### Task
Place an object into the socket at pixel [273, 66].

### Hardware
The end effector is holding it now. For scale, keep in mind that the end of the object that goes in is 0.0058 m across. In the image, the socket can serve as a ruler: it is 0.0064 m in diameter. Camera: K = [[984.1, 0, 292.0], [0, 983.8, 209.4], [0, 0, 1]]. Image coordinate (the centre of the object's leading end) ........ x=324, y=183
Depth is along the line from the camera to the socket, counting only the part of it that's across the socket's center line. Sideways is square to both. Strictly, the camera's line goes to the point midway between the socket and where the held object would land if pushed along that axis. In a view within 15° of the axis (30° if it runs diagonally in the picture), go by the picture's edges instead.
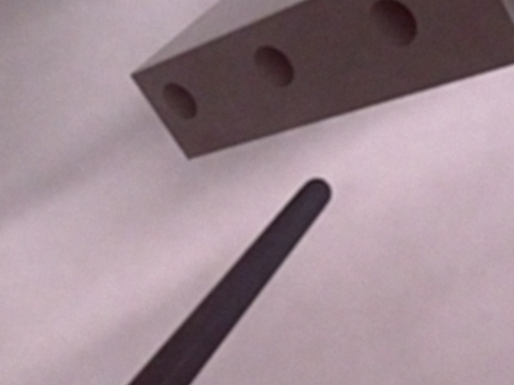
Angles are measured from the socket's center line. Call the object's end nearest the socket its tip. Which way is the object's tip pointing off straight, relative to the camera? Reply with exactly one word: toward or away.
toward

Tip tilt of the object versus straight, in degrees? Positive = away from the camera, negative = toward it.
-5°

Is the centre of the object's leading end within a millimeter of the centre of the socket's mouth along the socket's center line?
yes

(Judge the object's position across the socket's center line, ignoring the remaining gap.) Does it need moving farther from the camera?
No.

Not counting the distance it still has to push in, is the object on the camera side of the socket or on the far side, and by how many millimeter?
On the far side, 9.8 mm.
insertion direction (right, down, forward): [0.53, -0.60, 0.60]
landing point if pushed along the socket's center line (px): x=326, y=181
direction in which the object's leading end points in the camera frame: [0.54, -0.65, 0.54]
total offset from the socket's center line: 19.0 mm
